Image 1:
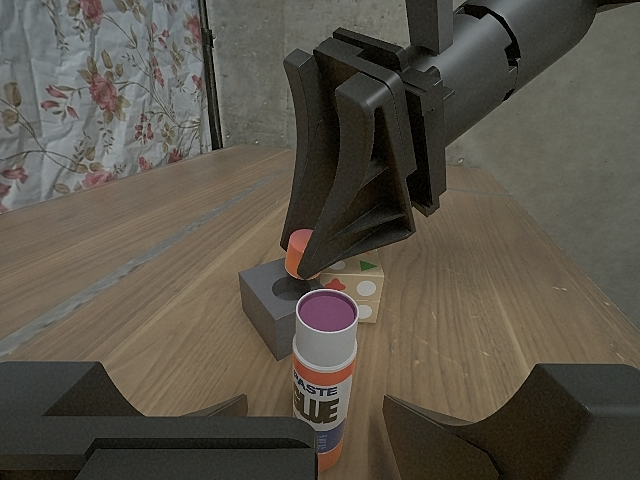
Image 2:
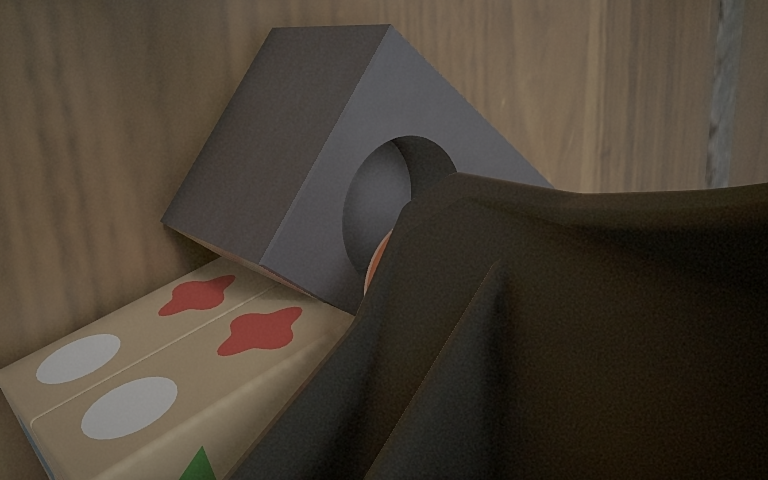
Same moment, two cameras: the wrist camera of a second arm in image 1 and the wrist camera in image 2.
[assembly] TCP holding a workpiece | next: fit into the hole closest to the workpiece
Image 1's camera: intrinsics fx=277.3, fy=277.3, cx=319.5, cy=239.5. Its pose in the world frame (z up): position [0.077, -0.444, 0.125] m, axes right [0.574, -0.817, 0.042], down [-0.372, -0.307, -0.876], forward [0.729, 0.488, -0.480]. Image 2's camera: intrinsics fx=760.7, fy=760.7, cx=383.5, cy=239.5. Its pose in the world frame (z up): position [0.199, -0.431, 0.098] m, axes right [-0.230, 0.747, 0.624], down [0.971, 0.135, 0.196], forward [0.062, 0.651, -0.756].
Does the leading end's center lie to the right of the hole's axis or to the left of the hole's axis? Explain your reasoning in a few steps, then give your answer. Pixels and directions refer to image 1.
Leading end at (302, 266), hole at (291, 287)
Gap along the axis ≈ 14.4 mm
Pushed straight in, it lands at (302, 281)
Its miss has a component of 11.2 px to the right
Scale that way ≈ 1.33 px/mm
Offset = 11.2 / 1.33 = 8.4 mm
Answer: Right

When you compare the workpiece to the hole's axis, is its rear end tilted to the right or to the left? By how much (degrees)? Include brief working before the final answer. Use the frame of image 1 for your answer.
Leading end at (302, 266)
10 mm back along its center line: (305, 256)
If it were straight, that would be at (303, 254)
The difference has a component of 2.2 px to the right
At about 1.39 px/mm, that's 2.2 / 1.39 = 1.6 mm
Its rear end leans asin(1.6 / 10) = 9° that way, so its leading end points to the left
Answer: Right, 9 deg

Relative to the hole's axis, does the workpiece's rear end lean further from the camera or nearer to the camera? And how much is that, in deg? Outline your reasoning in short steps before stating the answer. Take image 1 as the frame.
Leading end at (302, 266)
10 mm back along its center line: (305, 256)
If it were straight, that would be at (303, 254)
The difference has a component of 1.4 px nearer to the camera
At about 0.74 px/mm, that's 1.4 / 0.74 = 1.9 mm
Its rear end leans asin(1.9 / 10) = 11° that way, so its leading end points further from the camera
Answer: Nearer, 11 deg

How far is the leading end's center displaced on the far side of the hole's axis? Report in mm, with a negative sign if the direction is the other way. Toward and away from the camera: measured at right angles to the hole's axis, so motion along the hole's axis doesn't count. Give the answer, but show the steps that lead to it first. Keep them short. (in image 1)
Image 1: leading end at (302, 266), hole at (291, 287)
Image 2: leading end at (437, 289), hole at (405, 214)
Let g be the gap along the axis, d the offset away from image 1's camera, and s the offset to the right in image 1
s ≈ 8.4 mm
In image 1 it looks 15.5 mm out along the axis: 0.78 g + 0.62 d - 0.02 s = 15.5
In image 2 it looks 10.8 mm across the axis (down is positive): 0.75 d + 0.66 s = 10.8
Solving: g = 14.5 mm, d = 7.0 mm
Answer: 7.0
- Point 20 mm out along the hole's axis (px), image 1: (291, 265)
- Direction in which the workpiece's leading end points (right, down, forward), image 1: [-0.21, 0.76, 0.61]
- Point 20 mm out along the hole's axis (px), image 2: (484, 235)
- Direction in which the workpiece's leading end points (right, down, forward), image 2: [-0.44, -0.12, 0.89]
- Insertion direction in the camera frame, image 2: [-0.62, -0.20, 0.76]
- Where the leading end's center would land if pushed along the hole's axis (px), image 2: (383, 269)
